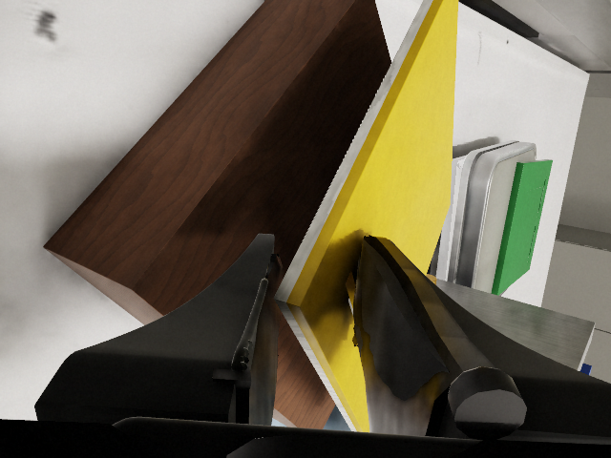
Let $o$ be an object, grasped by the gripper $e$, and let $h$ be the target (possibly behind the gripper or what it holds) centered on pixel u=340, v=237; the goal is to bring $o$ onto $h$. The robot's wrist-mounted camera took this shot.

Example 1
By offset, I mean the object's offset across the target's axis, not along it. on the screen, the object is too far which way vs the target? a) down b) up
b
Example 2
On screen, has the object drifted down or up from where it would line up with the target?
Up
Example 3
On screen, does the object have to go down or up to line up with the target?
Down
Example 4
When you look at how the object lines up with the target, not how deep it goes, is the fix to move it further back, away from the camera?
Yes
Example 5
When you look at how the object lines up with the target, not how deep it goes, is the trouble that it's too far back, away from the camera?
No
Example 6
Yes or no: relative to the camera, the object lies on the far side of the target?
No
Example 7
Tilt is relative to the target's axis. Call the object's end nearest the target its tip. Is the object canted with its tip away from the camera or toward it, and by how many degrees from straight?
Tip toward the camera, 11°
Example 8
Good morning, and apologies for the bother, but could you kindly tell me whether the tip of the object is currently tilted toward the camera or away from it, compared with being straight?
Toward
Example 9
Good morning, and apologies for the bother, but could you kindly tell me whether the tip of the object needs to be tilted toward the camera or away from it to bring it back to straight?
Away
